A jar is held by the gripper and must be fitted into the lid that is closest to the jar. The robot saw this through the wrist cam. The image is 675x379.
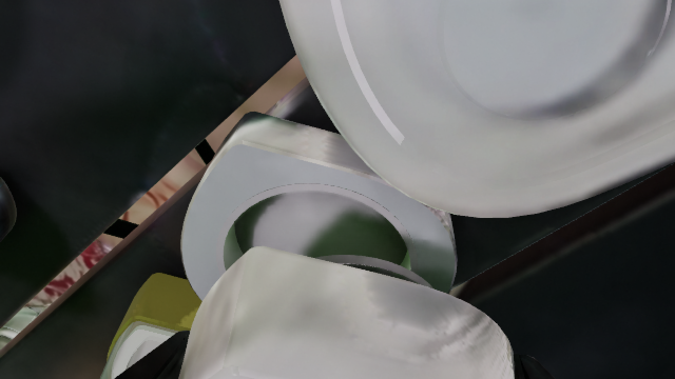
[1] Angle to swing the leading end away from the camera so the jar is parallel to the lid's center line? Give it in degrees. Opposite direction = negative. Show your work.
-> If it were straight, the jar would be seen about 48° from end-on
It's seen about 52° from end-on
Its back end leans 52 - 48 = 4° further from the camera, so its leading end points nearer to the camera
Final answer: 4

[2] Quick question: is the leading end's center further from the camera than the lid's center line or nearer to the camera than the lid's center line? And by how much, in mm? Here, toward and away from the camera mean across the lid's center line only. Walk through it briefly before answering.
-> Leading end at (350, 321), lid at (316, 268)
Gap along the axis ≈ 12.3 mm
Pushed straight in, it lands at (354, 275)
Its miss has a component of 3.2 px further from the camera
Scale that way ≈ 3.63 px/mm
Offset = 3.2 / 3.63 = 0.9 mm
Final answer: Further, 0.9 mm

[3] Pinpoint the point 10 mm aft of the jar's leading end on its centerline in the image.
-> (347, 368)

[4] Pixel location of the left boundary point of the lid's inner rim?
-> (222, 256)

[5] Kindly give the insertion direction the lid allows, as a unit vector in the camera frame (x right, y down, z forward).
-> [0.08, -0.57, 0.82]

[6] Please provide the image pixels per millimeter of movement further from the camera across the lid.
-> 3.6

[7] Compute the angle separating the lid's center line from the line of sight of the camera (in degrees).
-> 43°

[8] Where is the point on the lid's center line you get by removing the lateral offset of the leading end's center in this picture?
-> (308, 313)

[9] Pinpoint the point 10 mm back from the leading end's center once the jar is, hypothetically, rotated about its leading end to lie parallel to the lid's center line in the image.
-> (347, 365)

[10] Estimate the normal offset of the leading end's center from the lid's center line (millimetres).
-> 8.0 mm
